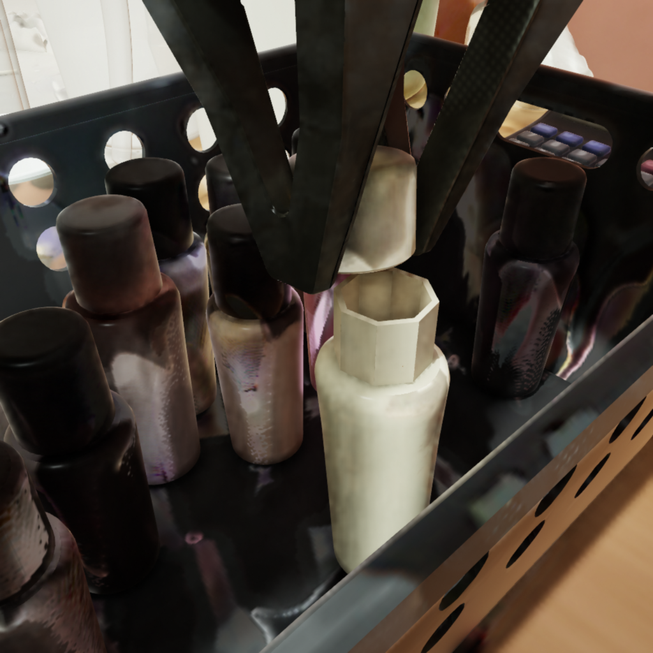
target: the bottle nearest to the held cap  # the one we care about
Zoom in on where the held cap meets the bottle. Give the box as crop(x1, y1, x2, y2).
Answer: crop(210, 110, 510, 410)
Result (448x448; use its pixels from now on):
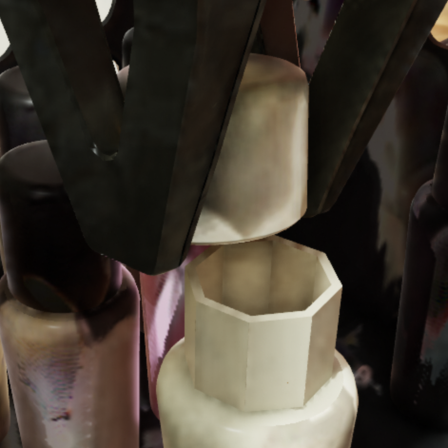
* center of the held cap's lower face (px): [210, 213]
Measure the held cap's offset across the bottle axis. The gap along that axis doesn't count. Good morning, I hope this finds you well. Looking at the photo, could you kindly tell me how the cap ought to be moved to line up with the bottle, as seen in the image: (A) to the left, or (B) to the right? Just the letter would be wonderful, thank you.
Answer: B
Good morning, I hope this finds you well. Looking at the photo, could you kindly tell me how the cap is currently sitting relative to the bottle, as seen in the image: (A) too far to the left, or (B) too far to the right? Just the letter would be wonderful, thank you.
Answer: A
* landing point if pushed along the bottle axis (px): [209, 260]
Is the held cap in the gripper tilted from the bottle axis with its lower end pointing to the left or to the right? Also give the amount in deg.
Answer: 2 degrees right
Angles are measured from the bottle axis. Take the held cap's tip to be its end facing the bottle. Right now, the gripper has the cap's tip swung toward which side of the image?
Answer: Right
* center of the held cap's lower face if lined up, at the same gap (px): [265, 228]
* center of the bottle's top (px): [262, 276]
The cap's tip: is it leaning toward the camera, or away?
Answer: toward
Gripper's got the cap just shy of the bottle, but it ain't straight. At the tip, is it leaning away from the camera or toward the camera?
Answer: Toward
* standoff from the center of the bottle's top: 8 mm
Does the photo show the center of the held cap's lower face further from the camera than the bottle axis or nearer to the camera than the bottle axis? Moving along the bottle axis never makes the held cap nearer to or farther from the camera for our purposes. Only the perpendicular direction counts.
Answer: further
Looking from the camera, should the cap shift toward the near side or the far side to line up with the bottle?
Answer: Near side
